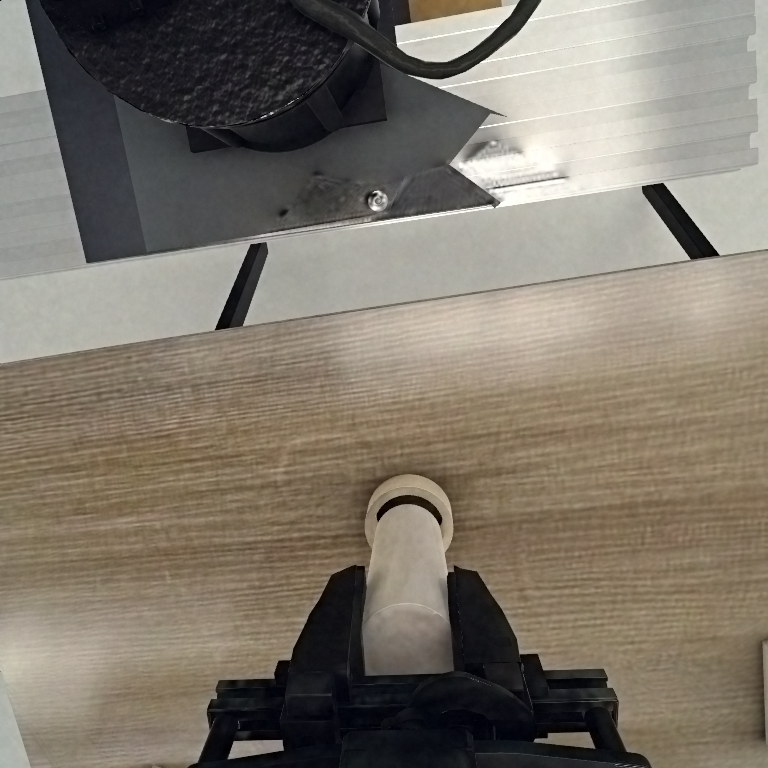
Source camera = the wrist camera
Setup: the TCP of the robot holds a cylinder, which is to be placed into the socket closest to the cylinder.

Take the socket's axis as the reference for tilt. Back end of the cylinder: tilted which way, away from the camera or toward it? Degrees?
Toward the camera, 6.5°
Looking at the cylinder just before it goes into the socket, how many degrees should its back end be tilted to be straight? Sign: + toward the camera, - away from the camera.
-6.5°
